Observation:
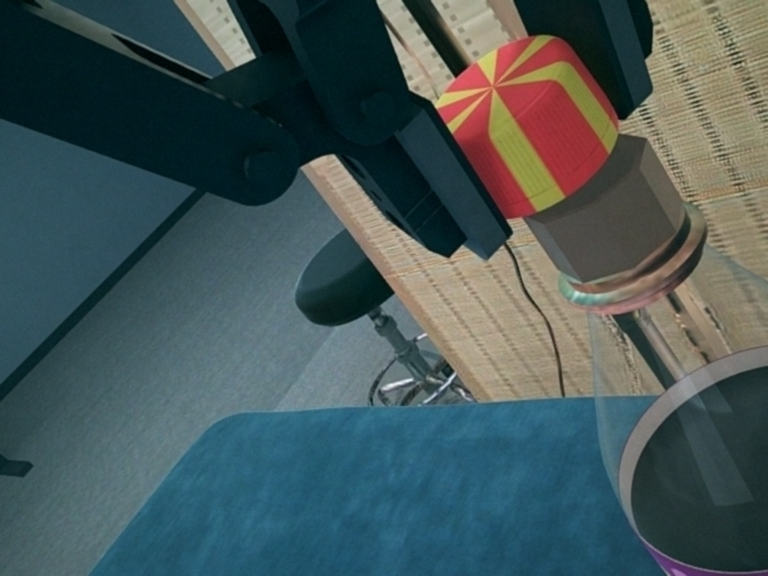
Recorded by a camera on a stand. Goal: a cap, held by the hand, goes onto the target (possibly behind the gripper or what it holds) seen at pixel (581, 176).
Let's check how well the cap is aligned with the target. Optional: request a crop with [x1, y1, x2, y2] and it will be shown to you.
[390, 0, 700, 310]
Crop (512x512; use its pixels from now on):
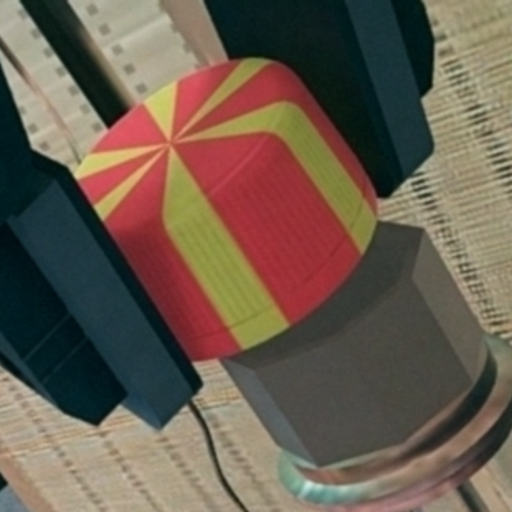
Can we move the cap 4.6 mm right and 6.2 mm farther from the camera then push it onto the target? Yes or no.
No. That move goes the wrong way. Swing the cap's top 11 degrees farther from the camera, pivoting on its lower end. Shift the cap 4.6 mm right and 6.2 mm closer to the camera. Then guide it straight on.
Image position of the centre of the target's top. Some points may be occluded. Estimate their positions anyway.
(316, 291)
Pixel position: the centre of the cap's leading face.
(248, 261)
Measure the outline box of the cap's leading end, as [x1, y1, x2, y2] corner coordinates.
[129, 165, 378, 364]
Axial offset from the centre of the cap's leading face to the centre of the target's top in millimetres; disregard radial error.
5.1 mm
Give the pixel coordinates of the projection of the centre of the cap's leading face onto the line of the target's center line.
(294, 256)
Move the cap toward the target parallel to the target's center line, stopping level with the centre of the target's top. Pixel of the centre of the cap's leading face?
(270, 295)
